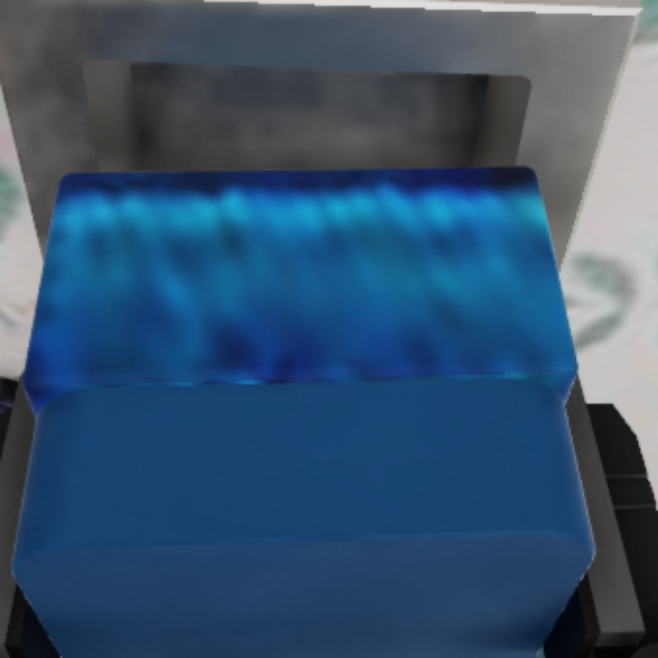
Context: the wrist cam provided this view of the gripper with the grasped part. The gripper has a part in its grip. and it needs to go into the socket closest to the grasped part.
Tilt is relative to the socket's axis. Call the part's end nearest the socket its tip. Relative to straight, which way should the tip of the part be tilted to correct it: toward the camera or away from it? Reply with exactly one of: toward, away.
away
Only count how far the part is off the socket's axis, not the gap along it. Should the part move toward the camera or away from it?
toward
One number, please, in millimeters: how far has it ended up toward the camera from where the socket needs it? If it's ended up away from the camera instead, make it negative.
-1 mm
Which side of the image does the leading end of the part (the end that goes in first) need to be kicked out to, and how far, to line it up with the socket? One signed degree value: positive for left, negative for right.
-3°
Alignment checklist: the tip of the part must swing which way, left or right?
right
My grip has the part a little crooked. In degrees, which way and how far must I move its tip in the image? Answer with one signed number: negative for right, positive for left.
-3°
